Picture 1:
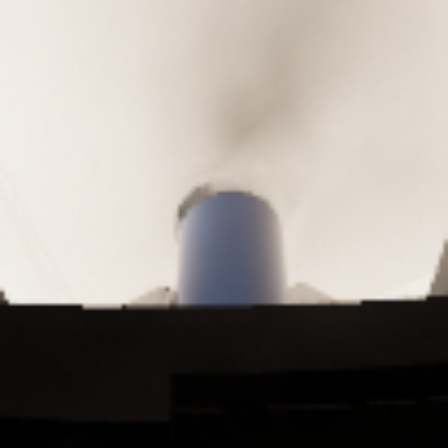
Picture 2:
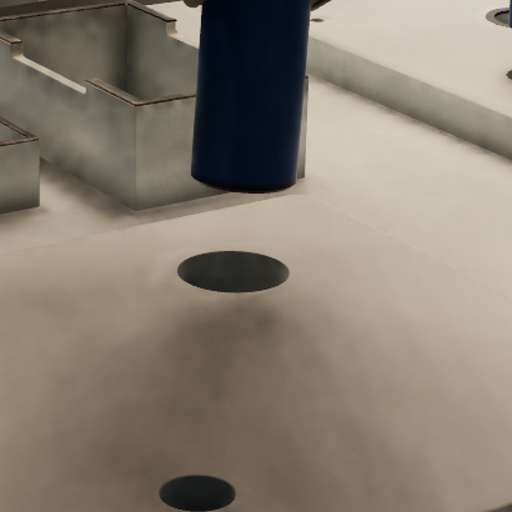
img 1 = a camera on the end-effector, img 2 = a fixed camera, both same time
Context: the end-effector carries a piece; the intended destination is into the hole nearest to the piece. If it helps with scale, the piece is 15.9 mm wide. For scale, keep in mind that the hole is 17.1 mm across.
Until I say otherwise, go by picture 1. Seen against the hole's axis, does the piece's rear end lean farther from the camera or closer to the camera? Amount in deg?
farther, 4 degrees
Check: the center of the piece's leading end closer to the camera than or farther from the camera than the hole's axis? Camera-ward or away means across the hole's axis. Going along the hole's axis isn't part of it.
closer
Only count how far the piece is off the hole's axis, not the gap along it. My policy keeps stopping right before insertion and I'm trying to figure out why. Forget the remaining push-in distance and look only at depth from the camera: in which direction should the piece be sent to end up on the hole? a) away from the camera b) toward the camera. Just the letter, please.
a
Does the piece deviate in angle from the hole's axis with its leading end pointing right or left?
right
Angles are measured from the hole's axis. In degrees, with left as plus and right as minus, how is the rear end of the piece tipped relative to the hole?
+4°
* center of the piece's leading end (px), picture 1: (231, 234)
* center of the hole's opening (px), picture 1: (225, 225)
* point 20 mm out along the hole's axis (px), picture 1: (233, 272)
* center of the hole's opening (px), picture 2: (233, 270)
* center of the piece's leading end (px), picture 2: (243, 180)
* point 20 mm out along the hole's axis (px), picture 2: (236, 147)
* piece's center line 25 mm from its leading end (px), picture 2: (255, 14)
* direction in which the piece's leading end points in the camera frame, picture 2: [-0.09, 0.95, 0.29]
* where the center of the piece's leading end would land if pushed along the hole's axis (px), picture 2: (240, 283)
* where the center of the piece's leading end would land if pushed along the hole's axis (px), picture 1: (225, 197)
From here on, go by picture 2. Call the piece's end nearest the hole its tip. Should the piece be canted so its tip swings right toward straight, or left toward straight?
Right
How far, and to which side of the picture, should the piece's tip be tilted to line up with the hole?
3° to the right
